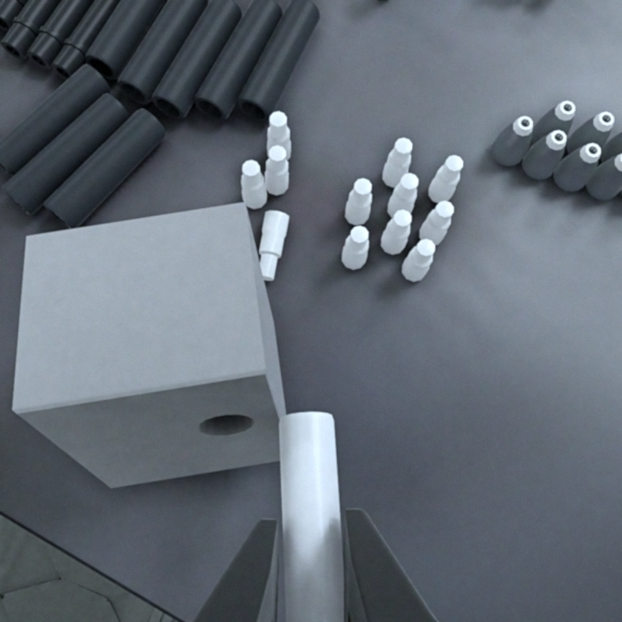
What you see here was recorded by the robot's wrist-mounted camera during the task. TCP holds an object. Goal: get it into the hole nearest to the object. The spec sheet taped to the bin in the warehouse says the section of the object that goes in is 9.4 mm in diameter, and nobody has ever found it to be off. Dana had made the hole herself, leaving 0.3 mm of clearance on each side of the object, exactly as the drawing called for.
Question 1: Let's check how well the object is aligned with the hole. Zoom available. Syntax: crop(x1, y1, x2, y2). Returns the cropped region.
crop(140, 252, 510, 622)
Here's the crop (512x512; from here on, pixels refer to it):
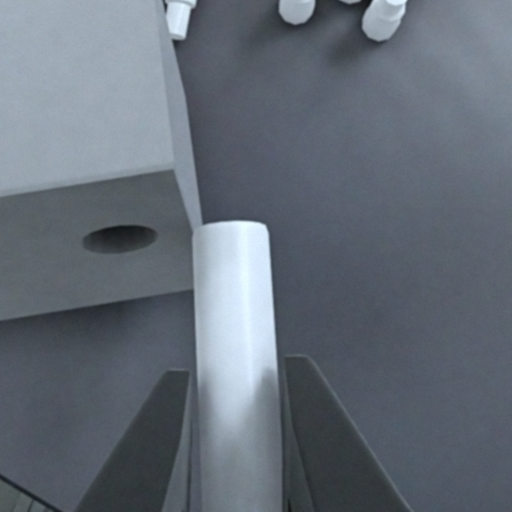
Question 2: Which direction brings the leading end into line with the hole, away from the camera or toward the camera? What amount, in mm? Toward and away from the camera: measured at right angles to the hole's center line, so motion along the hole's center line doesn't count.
5.7 mm away
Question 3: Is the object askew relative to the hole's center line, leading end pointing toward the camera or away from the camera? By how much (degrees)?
9.7° toward
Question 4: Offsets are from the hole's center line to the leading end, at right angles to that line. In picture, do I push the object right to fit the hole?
No
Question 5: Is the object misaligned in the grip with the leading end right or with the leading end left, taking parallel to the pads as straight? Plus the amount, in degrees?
3.7° left
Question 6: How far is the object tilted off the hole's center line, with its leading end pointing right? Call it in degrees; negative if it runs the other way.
5.0
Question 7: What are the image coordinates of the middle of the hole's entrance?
x=119, y=239
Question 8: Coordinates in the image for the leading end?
x=230, y=228
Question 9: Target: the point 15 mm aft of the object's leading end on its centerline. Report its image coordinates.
x=236, y=353
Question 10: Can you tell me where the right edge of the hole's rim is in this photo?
x=158, y=234
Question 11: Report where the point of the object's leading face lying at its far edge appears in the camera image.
x=229, y=236
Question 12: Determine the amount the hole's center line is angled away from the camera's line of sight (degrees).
69.2
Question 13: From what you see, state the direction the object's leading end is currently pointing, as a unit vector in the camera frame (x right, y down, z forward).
[-0.05, -0.94, 0.35]
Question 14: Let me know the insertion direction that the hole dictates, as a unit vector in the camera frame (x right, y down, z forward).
[-0.14, -0.86, 0.49]
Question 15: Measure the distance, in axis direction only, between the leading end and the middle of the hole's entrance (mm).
2.6
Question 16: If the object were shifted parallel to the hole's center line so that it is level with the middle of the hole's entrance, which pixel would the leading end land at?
x=227, y=209
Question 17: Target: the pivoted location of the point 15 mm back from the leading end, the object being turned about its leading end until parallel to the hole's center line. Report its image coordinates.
x=248, y=348
